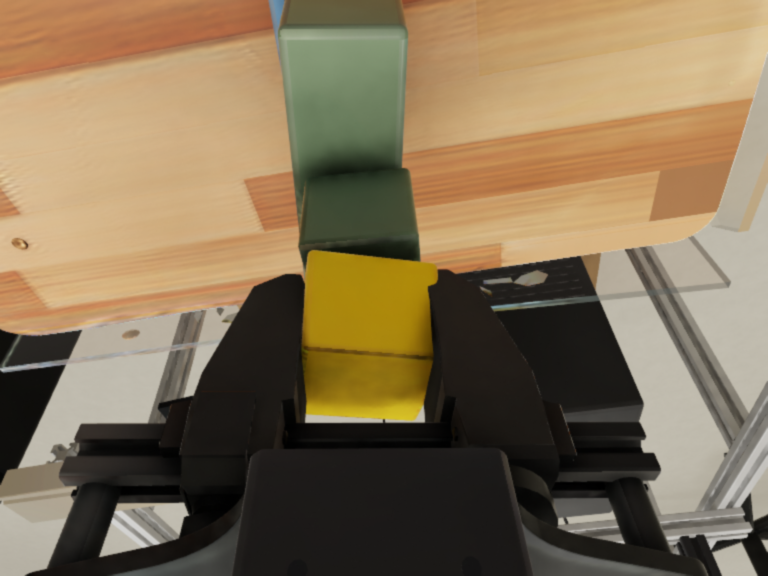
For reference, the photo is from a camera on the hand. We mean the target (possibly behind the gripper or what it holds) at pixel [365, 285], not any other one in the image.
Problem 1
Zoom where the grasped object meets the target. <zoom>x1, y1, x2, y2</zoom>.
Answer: <zoom>230, 150, 500, 420</zoom>
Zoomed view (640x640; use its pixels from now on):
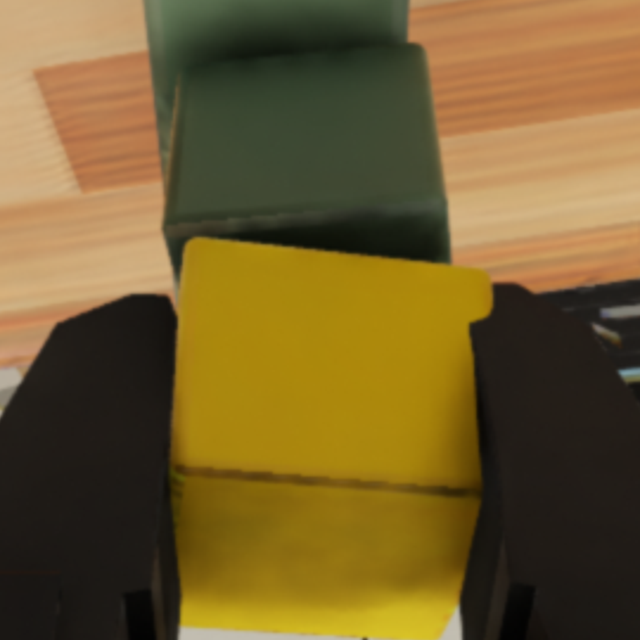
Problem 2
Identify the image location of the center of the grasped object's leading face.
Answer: (318, 342)
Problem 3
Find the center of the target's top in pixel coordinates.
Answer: (320, 321)
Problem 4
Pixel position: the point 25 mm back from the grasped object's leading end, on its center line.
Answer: (320, 555)
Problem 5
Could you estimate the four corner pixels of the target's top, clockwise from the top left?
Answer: (157, 227), (448, 198), (462, 403), (212, 426)
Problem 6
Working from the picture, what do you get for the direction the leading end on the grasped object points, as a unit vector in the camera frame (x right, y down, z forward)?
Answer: [-0.03, -0.78, 0.63]
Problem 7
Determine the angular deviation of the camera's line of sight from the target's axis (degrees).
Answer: 44 degrees
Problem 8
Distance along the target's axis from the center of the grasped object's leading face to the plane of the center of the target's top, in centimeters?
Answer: 0.30 cm
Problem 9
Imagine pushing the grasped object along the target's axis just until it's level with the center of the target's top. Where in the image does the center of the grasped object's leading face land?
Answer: (317, 321)
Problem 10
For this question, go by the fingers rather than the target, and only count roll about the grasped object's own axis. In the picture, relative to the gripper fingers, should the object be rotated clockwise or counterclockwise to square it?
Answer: It should be rotated counterclockwise.
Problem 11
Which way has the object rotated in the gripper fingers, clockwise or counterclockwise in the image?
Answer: Clockwise
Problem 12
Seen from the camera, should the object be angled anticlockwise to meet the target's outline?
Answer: Yes
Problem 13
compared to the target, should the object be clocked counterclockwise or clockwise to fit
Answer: counterclockwise
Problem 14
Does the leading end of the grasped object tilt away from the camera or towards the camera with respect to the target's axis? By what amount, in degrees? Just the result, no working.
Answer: towards, 6 degrees
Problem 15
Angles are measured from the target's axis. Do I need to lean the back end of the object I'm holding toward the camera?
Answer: Yes.
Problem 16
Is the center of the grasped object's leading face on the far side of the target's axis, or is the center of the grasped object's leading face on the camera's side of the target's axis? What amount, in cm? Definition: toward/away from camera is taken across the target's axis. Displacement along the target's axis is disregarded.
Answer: 0.00 cm
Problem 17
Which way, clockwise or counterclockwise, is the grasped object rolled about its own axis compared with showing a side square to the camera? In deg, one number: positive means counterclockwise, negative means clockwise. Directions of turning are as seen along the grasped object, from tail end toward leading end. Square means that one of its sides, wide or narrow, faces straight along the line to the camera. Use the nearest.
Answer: -10
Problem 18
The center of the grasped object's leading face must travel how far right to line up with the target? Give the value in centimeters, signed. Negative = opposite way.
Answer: 0.03
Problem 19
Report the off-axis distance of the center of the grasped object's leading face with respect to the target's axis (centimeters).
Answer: 0.03 cm
